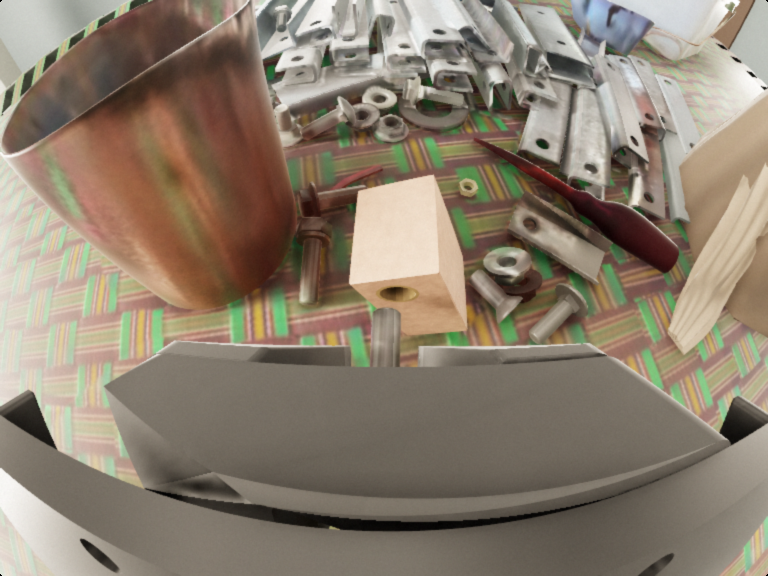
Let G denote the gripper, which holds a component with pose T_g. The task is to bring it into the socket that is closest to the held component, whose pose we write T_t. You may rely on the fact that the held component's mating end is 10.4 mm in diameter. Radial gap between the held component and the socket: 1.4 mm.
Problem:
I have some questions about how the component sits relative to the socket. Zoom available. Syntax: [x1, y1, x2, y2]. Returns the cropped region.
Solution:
[340, 270, 460, 390]
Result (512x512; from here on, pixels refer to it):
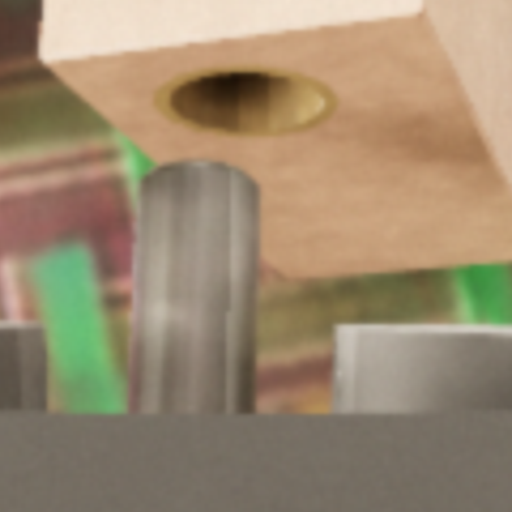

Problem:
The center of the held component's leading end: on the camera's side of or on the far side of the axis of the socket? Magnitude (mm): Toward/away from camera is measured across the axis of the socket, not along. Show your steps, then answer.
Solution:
Leading end at (199, 173), socket at (245, 103)
Gap along the axis ≈ 6.6 mm
Pushed straight in, it lands at (202, 100)
Its miss has a component of 1.7 px towards the camera
Scale that way ≈ 4.53 px/mm
Offset = 1.7 / 4.53 = 0.4 mm
So: Camera's side, 0.4 mm
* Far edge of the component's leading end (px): (199, 192)
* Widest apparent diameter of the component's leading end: 122 px
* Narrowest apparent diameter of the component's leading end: 38 px
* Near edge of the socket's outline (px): (247, 72)
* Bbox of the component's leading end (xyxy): [138, 154, 260, 192]
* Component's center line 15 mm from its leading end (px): (193, 350)
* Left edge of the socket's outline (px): (168, 101)
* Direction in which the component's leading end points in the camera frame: [0.03, -0.93, 0.37]
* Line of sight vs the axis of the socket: 67 deg
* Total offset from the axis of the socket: 3.8 mm
